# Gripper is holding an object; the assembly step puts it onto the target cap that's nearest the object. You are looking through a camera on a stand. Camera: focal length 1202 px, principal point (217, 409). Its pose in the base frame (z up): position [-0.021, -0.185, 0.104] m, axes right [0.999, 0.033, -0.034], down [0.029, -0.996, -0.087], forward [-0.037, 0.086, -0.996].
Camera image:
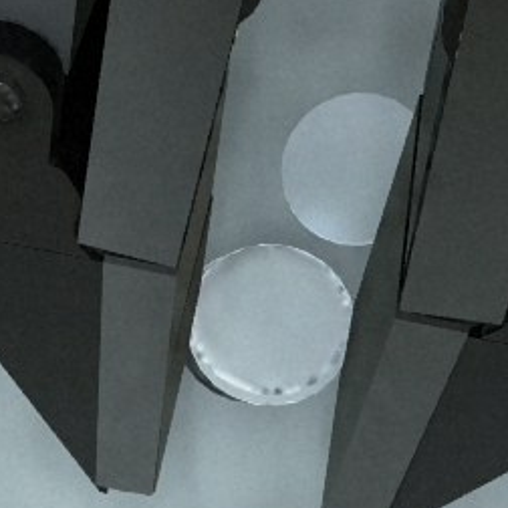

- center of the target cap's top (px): (251, 324)
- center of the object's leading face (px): (270, 326)
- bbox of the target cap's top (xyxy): [174, 249, 327, 401]
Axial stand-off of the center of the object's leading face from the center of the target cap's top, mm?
Can't tell exactly from nearly end-on: about 1 to 18 mm. A side view would help.
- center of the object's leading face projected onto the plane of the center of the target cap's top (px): (269, 340)
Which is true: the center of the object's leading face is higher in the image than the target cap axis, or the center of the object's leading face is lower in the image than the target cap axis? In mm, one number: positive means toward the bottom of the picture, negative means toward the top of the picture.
2.0
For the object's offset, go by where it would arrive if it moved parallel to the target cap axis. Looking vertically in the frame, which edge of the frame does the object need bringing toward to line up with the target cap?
The top edge
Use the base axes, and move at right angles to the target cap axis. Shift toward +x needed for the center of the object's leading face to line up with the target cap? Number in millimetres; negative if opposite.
-2.3
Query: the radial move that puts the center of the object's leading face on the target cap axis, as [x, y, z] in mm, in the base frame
[-2.3, 1.9, 0.0]
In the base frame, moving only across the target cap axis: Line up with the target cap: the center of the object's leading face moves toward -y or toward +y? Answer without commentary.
+y
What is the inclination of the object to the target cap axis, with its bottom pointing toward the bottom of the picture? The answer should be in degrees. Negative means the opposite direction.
12
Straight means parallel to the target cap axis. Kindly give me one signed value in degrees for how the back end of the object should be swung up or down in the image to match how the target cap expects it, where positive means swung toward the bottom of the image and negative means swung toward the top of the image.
+12°
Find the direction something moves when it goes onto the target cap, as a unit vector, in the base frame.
[0.00, 0.00, -1.00]
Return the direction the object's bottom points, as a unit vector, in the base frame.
[-0.03, -0.21, -0.98]
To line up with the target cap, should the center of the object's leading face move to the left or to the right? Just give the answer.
left
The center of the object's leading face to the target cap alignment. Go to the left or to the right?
left
